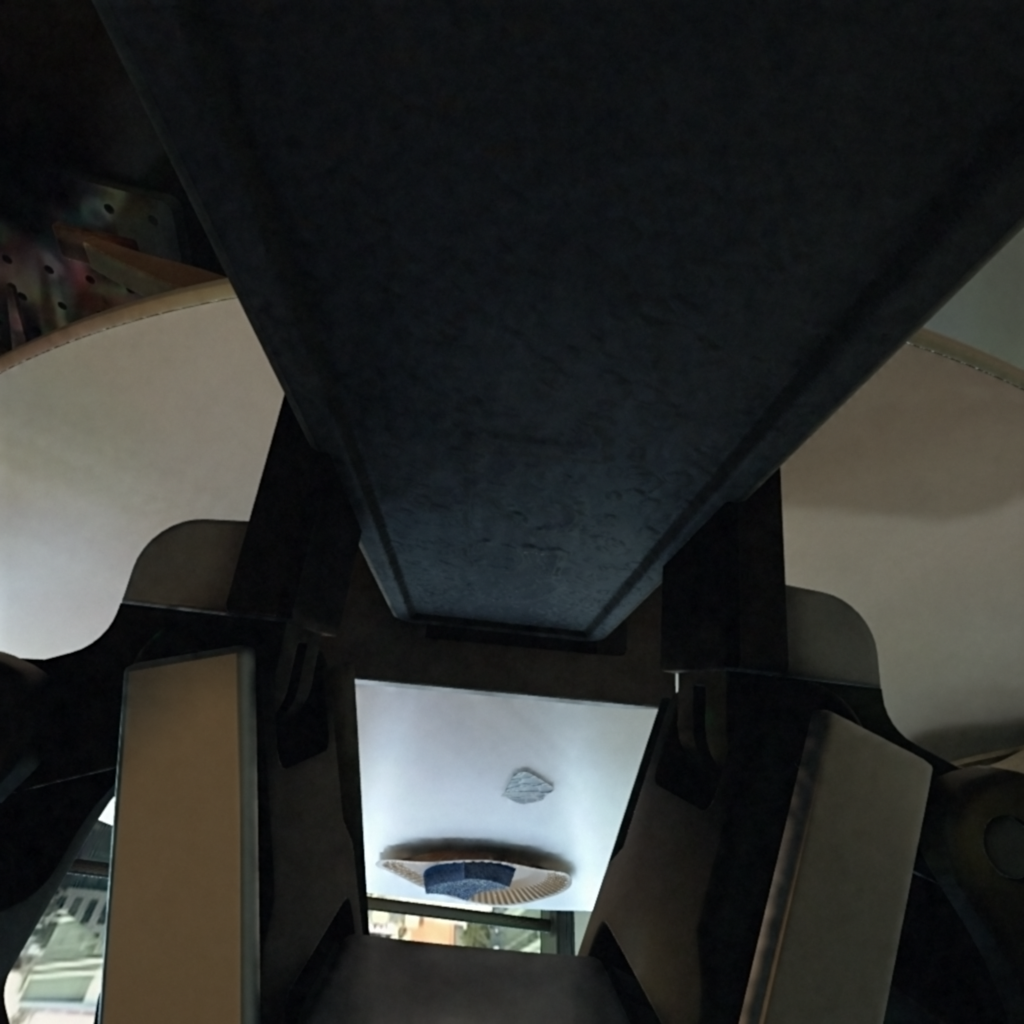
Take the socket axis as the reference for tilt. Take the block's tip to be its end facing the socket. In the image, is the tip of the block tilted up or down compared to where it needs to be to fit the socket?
down

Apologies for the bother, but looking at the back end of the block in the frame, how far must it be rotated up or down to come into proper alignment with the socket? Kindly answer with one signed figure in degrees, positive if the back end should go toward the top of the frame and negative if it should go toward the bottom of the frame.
-5°

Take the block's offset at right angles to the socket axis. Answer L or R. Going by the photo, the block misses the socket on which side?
L

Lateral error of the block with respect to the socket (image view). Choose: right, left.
Left

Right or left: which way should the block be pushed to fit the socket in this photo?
It should be pushed to the right.

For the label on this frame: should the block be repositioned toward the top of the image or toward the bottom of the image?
Bottom

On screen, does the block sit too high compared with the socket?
Yes
